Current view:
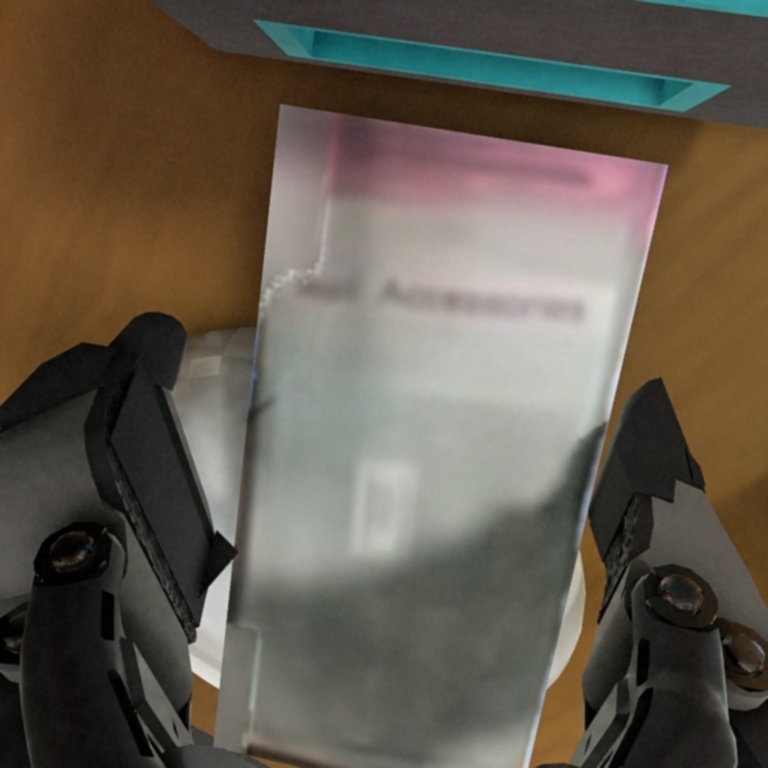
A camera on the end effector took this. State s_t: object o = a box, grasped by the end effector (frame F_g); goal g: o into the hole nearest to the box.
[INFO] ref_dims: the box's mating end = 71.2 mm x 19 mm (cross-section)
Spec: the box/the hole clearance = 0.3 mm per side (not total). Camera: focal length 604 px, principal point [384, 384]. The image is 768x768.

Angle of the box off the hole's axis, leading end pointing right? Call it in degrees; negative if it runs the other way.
0
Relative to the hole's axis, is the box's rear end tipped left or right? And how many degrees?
0°
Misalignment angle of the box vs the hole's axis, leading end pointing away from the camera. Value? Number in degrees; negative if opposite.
4
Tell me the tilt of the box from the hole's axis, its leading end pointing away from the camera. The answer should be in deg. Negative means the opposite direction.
4
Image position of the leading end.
[468, 144]
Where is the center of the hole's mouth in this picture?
[482, 68]
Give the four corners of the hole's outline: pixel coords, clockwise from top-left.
[285, 26], [694, 83], [658, 106], [311, 57]
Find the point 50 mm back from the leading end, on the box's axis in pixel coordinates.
[422, 390]
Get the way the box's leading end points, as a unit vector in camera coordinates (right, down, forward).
[0.17, -0.97, -0.19]
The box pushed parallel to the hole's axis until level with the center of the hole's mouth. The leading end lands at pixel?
[481, 69]
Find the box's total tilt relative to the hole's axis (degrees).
4°
